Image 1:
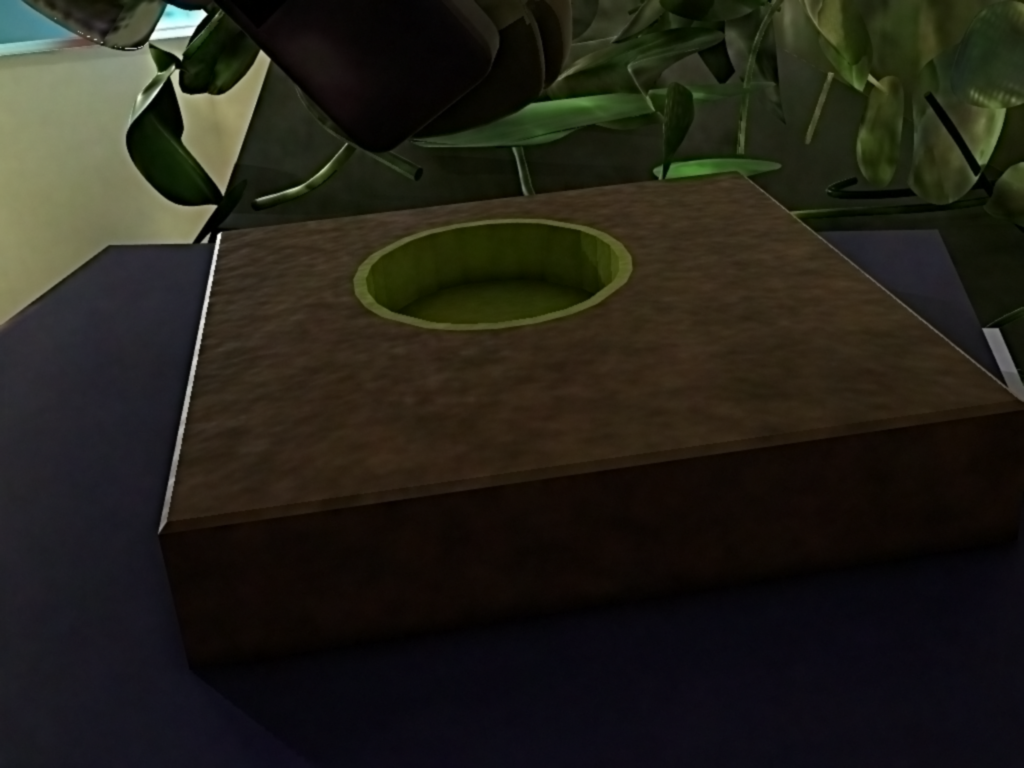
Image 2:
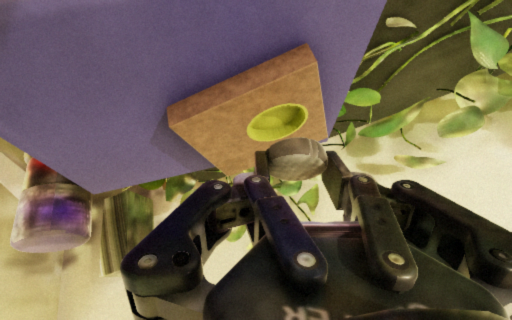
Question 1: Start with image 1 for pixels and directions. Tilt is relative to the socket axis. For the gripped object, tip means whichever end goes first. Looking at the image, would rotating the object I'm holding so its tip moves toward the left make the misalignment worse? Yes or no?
No
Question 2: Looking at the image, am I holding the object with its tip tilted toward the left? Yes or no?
No
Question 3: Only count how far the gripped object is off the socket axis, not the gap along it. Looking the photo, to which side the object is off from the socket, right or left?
Left
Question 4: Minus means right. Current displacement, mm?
3.5 mm
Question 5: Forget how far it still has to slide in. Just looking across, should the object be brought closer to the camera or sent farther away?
closer
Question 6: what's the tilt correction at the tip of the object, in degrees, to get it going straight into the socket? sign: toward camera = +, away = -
+13°
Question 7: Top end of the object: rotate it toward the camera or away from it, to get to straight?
Away
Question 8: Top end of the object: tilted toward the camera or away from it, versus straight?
Toward
